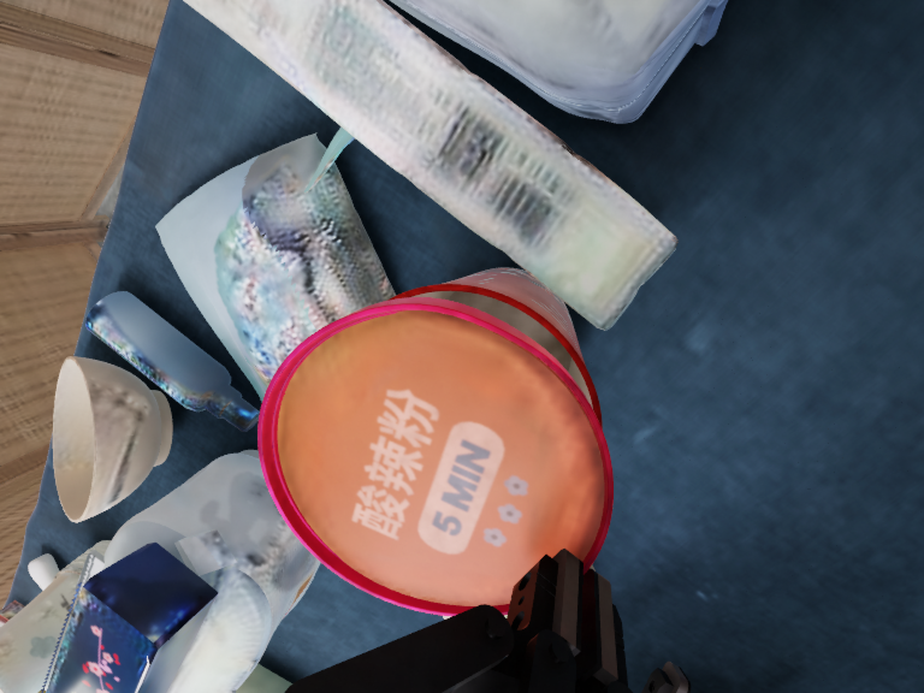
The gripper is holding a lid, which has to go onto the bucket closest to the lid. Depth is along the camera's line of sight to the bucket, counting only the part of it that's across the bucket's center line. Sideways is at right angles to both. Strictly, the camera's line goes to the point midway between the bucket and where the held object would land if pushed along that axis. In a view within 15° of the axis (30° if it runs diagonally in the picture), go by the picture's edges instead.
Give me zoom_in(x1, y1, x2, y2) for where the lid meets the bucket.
zoom_in(200, 160, 670, 630)
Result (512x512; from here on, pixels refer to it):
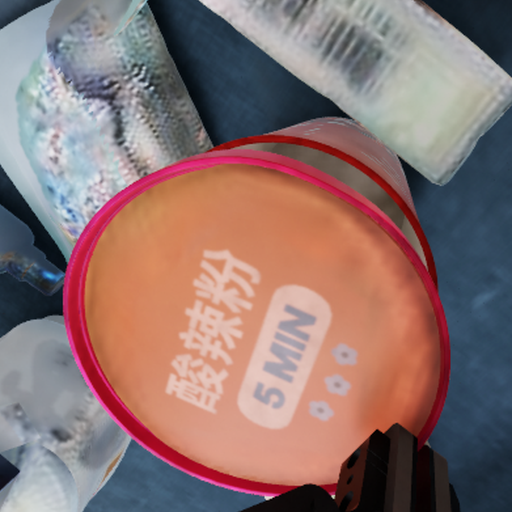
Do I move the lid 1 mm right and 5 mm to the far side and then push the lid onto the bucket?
Not yet. That move goes the wrong way. Shift the lid 1 mm right and 5 mm to the near side. Then slide it straight on.
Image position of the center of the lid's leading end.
(256, 327)
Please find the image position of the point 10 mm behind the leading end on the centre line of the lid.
(247, 343)
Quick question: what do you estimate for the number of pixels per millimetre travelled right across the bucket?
2.7
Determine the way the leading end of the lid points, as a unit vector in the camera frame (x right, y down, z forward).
[0.23, -0.30, 0.93]
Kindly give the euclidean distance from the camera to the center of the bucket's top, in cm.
19.6 cm
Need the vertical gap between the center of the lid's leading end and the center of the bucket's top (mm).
22
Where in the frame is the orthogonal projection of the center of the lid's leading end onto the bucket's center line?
(265, 318)
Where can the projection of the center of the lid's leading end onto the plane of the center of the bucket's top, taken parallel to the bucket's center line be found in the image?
(274, 295)
